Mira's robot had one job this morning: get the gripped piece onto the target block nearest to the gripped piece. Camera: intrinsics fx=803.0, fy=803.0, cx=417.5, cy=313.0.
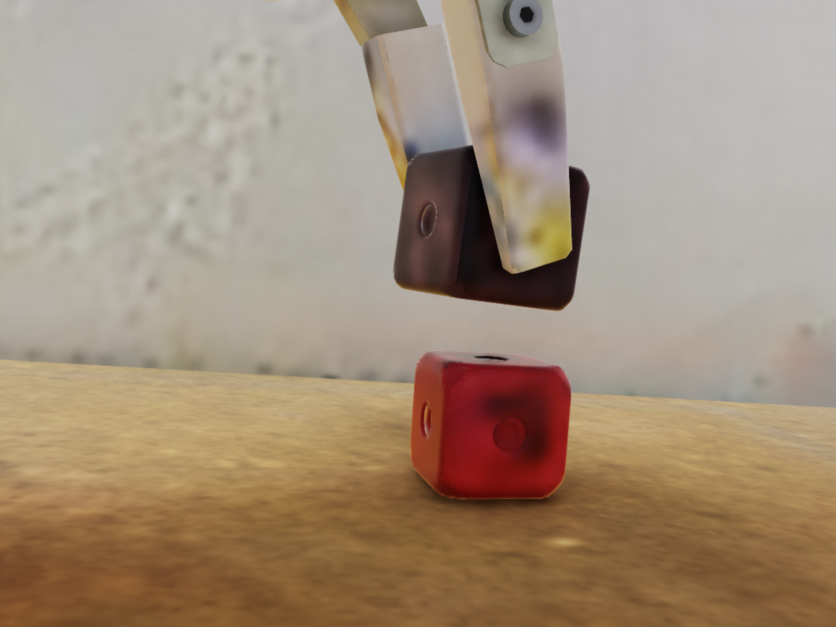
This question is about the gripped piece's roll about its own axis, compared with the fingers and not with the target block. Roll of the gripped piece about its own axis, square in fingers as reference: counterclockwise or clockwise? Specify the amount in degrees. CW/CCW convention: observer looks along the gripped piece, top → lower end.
Counterclockwise, 3°
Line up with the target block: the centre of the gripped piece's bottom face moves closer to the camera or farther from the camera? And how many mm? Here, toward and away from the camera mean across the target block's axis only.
Unclear from this view: somewhere between 1.0 mm closer and 10.0 mm farther. I'd look again from closer, or from another side.
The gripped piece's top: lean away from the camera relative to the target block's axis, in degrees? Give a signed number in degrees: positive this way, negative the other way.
1
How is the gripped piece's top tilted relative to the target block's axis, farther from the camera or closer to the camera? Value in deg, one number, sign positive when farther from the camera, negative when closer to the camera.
1
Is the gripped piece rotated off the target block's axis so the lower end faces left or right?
Left
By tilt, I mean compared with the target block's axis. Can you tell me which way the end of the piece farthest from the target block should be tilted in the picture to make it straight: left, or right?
Left
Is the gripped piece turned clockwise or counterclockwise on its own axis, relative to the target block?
Counterclockwise
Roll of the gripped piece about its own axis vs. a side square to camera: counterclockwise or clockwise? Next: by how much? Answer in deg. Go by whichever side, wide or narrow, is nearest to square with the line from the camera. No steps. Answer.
Counterclockwise, 32°
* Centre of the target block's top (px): [491, 358]
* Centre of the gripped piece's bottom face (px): [478, 299]
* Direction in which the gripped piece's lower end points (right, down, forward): [-0.14, 0.99, 0.04]
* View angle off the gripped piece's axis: 89°
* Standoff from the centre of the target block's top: 15.0 mm
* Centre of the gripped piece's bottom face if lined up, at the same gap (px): [495, 300]
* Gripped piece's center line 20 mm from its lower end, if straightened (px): [483, 221]
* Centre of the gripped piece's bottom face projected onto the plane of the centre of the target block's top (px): [473, 358]
